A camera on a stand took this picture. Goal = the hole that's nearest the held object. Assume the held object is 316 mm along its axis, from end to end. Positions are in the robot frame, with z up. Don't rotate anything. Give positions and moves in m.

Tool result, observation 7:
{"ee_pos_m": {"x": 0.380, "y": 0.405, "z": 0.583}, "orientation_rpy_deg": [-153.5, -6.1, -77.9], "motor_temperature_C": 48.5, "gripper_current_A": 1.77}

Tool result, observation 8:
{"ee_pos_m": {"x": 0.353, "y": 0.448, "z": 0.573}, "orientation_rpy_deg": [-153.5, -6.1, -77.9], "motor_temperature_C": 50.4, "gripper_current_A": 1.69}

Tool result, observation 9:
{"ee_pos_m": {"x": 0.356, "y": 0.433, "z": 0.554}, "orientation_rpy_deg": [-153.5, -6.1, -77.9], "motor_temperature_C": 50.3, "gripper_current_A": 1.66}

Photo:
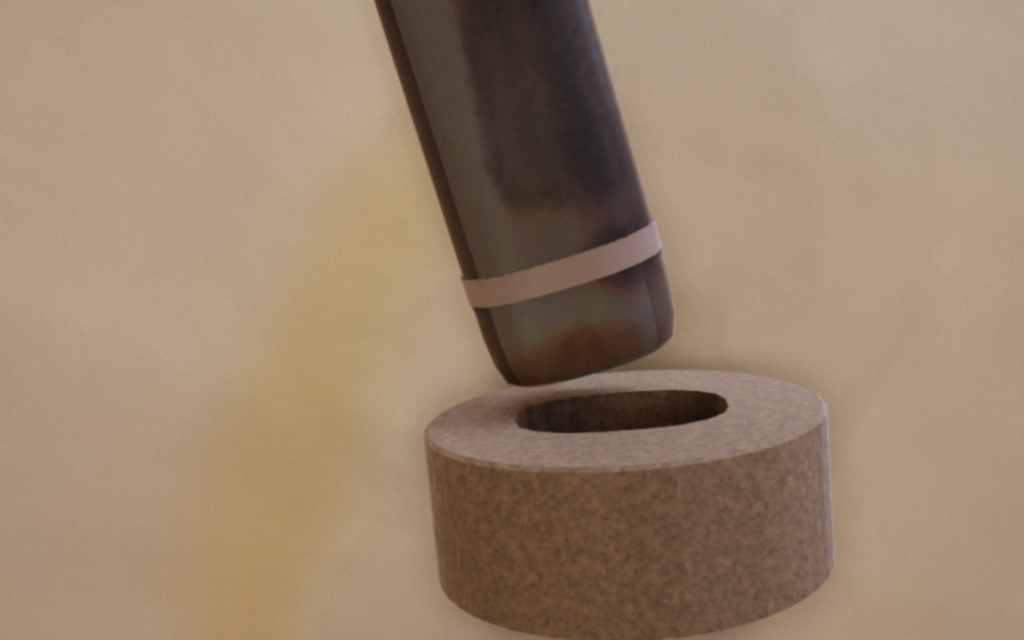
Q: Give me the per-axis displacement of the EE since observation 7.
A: {"x": -0.024, "y": 0.028, "z": -0.029}
